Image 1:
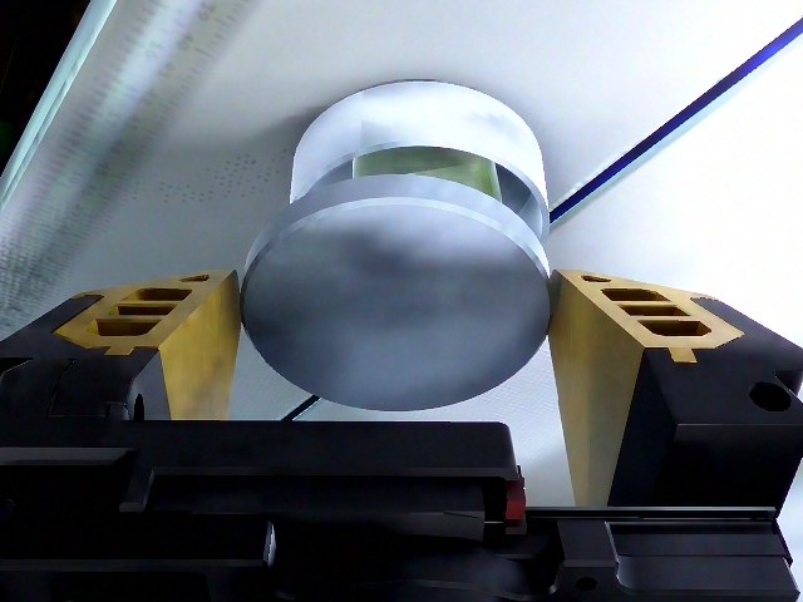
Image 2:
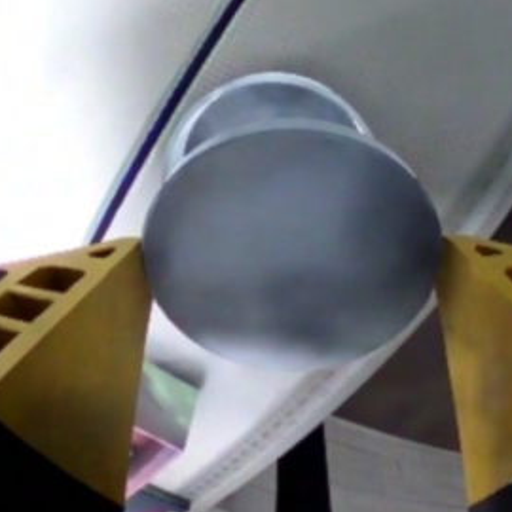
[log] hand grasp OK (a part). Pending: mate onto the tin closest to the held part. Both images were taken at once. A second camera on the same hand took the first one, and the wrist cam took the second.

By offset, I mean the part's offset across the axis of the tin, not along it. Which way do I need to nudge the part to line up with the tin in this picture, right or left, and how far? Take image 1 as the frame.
Right, 5 mm

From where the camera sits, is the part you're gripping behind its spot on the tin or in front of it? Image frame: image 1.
In front

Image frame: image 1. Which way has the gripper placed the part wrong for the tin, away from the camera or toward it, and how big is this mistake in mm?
Toward the camera, 9 mm.

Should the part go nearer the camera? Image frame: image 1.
No

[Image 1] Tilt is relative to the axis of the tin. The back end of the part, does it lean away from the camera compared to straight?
No

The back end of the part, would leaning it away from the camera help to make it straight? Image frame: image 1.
Yes
